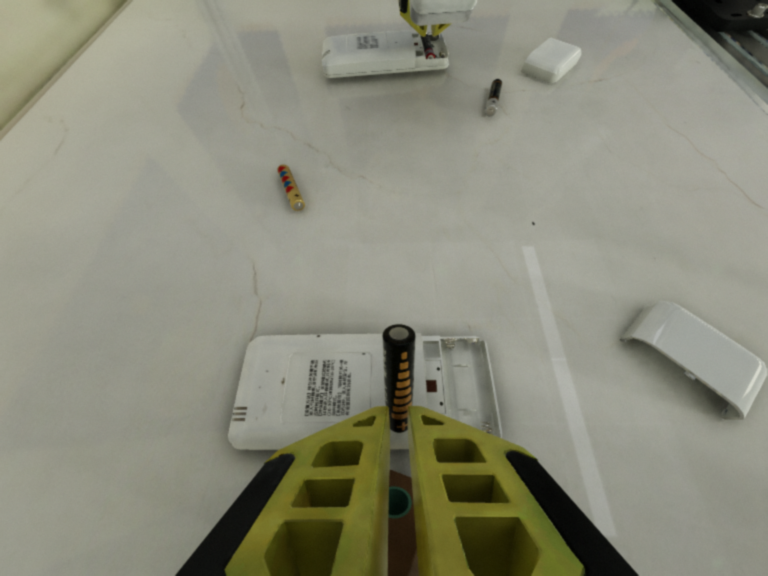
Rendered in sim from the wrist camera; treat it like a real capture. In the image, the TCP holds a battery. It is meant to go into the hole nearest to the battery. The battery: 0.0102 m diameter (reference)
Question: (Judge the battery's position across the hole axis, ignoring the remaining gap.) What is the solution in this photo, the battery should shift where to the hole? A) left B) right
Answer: A
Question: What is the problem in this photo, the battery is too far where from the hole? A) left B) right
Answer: B
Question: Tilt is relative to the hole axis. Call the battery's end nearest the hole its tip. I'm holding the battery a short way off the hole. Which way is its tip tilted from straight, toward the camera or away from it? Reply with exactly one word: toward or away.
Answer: away
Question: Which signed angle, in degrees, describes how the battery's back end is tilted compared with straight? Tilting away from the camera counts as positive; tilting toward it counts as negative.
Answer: -24°
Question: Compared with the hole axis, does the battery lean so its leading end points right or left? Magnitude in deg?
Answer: 0 degrees
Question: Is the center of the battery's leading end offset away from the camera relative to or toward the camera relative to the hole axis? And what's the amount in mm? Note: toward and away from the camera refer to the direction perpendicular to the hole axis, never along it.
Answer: 5 mm away
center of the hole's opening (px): [394, 501]
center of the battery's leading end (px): [398, 422]
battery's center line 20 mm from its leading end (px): [398, 387]
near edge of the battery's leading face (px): [399, 435]
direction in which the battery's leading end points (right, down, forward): [0.03, 0.87, 0.50]
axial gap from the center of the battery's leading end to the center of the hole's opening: 29 mm
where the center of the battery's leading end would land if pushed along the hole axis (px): [400, 490]
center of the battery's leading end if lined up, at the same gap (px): [392, 430]
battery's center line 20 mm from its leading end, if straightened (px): [398, 373]
